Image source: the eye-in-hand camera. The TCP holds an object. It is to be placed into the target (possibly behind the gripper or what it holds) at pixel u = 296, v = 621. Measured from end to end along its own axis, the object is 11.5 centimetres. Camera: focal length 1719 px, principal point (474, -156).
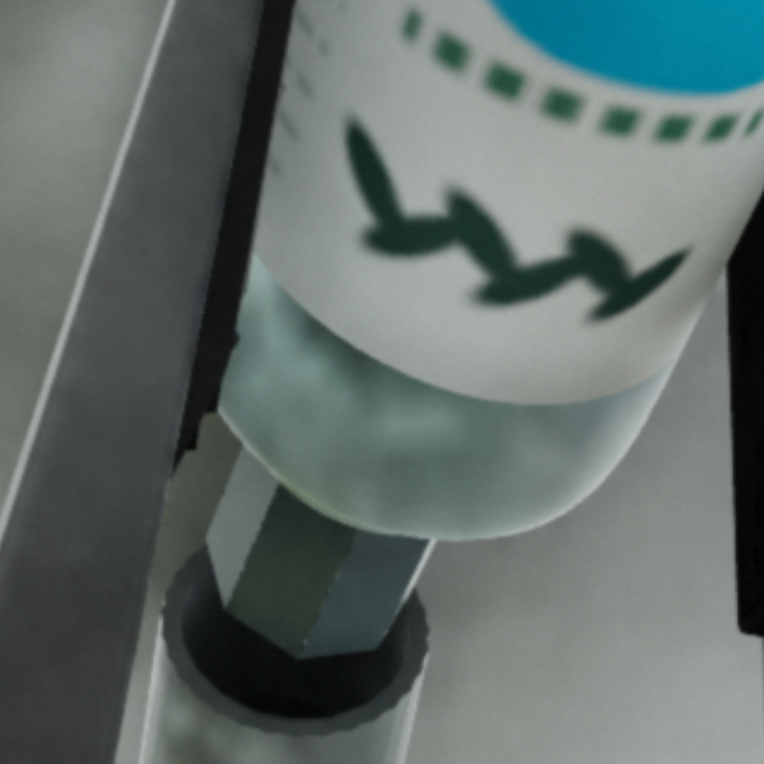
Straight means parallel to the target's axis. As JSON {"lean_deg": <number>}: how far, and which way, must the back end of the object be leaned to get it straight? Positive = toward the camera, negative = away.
{"lean_deg": -5}

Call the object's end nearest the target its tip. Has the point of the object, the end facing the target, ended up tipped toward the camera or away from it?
Away from it

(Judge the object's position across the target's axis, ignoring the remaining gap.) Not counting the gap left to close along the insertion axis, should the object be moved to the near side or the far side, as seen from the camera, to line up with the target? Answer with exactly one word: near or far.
near

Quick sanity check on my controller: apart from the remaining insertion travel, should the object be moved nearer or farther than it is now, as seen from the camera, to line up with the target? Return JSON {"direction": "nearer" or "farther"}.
{"direction": "nearer"}

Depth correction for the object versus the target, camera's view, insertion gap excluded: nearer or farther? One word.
nearer

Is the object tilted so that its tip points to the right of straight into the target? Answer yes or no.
no

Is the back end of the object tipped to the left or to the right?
right
